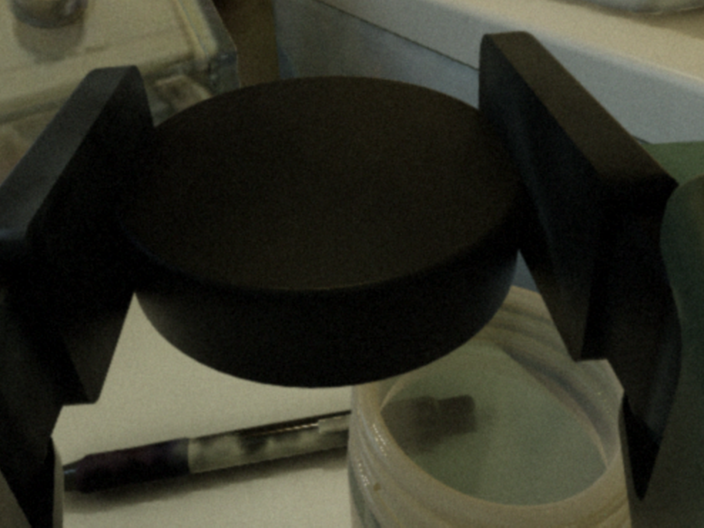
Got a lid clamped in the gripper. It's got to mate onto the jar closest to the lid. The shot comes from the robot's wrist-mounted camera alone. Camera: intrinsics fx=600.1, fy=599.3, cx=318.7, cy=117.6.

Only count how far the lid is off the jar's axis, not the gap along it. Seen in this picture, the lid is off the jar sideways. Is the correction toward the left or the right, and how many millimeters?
Toward the right, 24.7 mm
